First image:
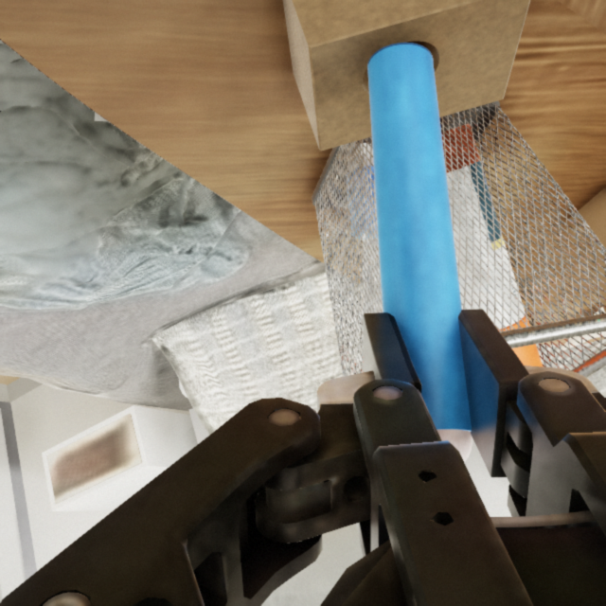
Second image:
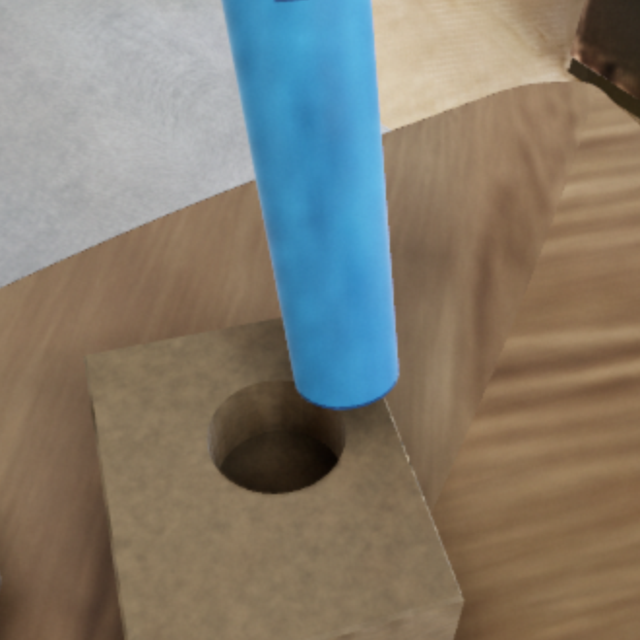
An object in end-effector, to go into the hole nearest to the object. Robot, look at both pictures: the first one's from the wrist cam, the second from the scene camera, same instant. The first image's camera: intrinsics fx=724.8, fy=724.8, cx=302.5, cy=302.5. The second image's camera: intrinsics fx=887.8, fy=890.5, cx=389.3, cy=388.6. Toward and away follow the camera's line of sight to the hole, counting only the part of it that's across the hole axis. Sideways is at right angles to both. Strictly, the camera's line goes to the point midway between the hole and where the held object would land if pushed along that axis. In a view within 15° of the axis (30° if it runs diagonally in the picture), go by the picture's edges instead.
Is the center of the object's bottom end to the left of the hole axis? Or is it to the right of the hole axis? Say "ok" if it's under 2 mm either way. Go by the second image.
Right
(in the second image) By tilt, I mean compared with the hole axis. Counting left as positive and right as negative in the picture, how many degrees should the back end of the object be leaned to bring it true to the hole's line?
-6°
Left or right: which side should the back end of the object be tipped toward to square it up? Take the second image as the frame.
Right
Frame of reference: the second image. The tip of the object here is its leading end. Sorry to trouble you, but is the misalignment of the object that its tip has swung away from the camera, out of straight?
No
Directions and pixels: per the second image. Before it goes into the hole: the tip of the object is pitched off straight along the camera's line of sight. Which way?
Toward the lens
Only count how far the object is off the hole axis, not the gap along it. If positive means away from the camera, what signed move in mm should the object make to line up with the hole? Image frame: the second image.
-6 mm
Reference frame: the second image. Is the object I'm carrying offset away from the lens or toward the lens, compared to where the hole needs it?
It's offset away from the lens.
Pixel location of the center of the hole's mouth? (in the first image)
[400, 71]
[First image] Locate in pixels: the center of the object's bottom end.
[400, 63]
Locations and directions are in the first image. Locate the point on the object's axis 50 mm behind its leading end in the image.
[415, 237]
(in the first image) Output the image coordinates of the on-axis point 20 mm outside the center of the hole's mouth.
[424, 127]
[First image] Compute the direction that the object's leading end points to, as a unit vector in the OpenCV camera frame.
[-0.03, -0.95, 0.32]
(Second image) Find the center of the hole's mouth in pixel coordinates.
[276, 434]
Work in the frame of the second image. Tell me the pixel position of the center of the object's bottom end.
[346, 375]
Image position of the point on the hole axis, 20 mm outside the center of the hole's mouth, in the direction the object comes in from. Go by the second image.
[271, 356]
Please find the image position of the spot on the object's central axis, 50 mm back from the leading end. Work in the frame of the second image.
[306, 71]
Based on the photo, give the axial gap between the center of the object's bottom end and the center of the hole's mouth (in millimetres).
7 mm
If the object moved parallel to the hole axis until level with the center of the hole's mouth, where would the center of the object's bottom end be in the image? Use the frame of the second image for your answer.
[345, 402]
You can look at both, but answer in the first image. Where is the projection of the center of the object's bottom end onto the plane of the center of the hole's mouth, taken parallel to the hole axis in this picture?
[391, 42]
